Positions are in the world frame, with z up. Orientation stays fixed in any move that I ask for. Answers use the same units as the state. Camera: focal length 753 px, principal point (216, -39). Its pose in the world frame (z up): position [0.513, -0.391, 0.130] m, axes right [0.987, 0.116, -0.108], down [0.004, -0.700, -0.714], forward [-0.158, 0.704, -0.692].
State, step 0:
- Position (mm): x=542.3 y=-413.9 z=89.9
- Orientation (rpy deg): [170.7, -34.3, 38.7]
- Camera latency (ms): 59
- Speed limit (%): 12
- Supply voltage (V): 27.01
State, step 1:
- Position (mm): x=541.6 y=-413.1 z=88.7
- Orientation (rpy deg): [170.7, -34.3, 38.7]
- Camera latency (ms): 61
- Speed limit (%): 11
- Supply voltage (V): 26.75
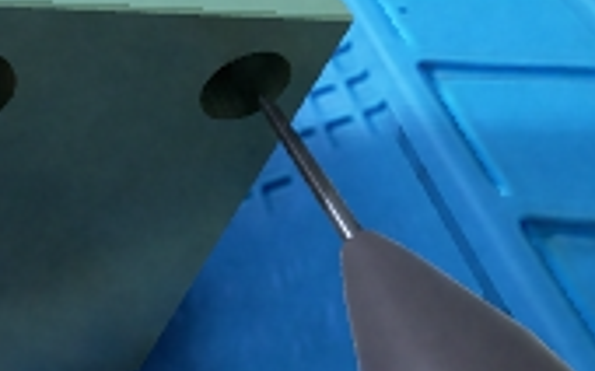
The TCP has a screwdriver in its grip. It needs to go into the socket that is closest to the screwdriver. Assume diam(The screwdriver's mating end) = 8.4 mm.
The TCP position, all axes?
x=541.6 y=-413.1 z=88.7
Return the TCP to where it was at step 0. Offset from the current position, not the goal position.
x=0.7 y=-0.8 z=1.2
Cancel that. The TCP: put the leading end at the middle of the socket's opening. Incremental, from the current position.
x=-1.5 y=0.1 z=1.1
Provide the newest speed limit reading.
11%
